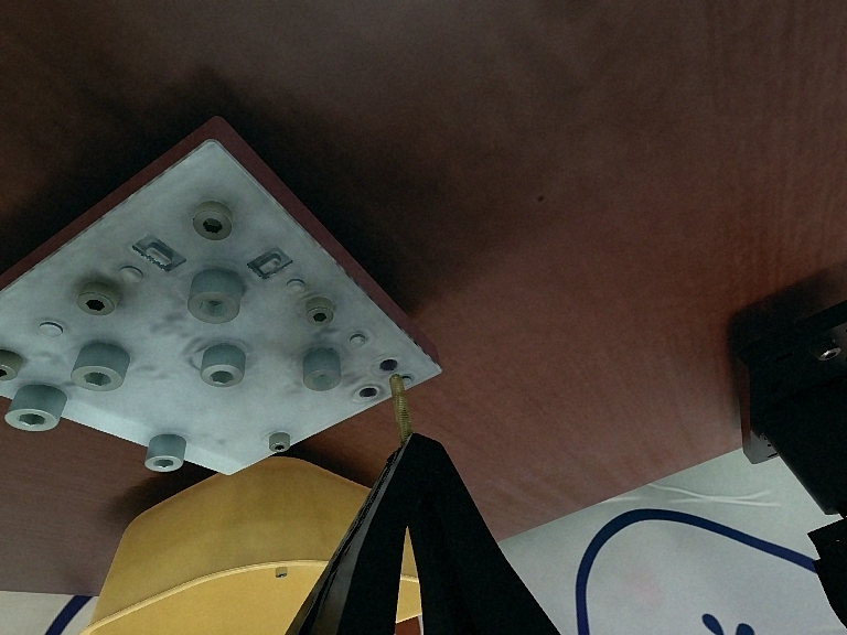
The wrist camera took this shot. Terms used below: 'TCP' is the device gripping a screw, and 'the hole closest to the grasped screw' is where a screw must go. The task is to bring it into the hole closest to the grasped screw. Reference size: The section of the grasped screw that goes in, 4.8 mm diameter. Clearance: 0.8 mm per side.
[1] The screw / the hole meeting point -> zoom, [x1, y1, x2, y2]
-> [310, 330, 440, 460]
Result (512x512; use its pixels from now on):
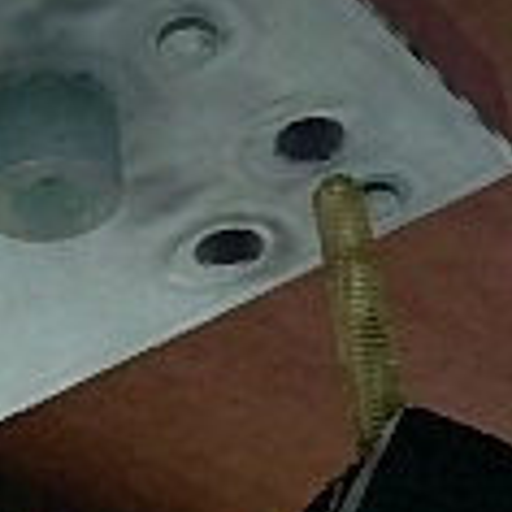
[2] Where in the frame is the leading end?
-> (335, 185)
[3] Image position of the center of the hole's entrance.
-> (309, 141)
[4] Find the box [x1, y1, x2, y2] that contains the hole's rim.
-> [275, 119, 344, 162]
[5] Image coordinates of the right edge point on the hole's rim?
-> (344, 134)
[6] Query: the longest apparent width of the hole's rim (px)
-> 71
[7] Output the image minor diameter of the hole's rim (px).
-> 42
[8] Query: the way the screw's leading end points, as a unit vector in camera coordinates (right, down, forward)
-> [-0.20, -0.72, 0.67]
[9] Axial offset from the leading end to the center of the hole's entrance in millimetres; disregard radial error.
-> 4 mm
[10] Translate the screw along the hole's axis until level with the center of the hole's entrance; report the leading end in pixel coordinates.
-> (329, 153)
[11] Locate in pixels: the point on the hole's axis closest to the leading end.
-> (315, 173)
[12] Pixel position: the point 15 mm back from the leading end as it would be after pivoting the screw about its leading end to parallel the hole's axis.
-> (362, 325)
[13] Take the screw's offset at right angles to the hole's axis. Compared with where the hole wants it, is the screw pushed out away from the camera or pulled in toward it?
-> Pushed out
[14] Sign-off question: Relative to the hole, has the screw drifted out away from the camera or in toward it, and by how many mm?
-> Out away from the camera, 2 mm
